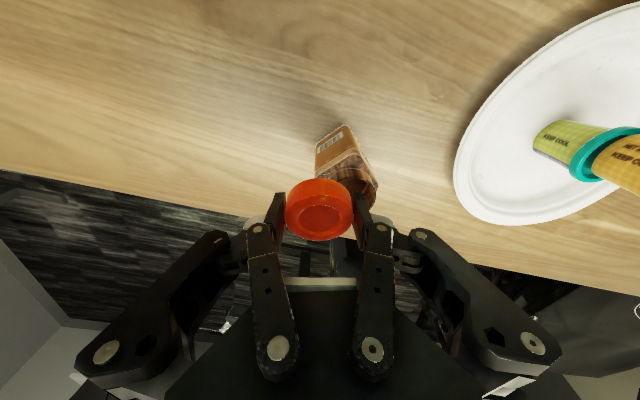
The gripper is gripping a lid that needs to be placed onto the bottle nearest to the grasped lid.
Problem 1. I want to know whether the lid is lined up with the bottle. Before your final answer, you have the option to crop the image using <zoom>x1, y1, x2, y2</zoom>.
<zoom>250, 90, 420, 260</zoom>
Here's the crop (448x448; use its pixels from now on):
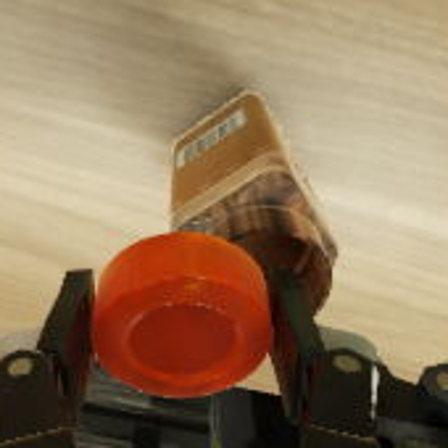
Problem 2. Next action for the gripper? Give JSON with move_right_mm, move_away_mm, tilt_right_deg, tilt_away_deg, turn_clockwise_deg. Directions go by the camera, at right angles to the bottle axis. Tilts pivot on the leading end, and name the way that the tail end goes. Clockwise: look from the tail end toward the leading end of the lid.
{"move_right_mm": 22.7, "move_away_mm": 4.6, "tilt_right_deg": -1, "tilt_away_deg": -8, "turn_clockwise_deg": 0}
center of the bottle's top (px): (265, 286)
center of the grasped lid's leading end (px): (181, 299)
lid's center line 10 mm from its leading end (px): (182, 326)
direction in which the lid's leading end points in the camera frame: [-0.03, -0.68, 0.73]
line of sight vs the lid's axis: 44 degrees
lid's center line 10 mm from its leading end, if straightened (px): (181, 322)
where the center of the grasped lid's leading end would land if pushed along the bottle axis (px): (181, 281)
